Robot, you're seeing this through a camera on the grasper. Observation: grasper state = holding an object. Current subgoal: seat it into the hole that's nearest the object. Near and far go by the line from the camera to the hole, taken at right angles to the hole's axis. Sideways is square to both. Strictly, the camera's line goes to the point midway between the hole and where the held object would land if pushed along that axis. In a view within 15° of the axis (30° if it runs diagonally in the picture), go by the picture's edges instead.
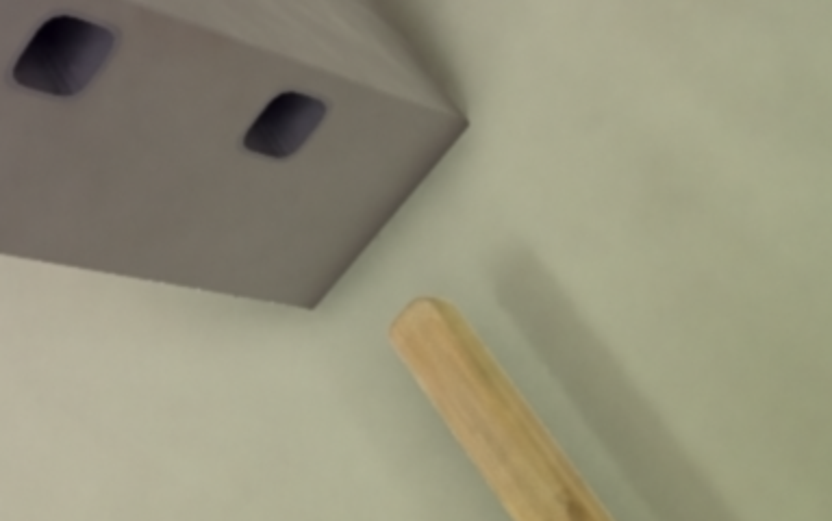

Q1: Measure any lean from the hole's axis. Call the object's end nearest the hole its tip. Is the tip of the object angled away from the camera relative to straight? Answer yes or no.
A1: no
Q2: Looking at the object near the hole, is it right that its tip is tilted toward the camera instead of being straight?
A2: Yes
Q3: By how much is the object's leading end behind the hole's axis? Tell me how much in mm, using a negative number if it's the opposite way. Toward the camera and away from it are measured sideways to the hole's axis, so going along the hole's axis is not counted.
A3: 8.0
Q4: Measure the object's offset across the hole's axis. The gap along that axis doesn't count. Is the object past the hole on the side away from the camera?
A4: Yes
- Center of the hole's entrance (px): (285, 125)
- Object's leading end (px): (415, 312)
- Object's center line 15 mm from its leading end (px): (486, 412)
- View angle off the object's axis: 63 degrees
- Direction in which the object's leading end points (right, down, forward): [-0.51, -0.73, 0.45]
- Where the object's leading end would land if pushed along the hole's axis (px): (308, 159)
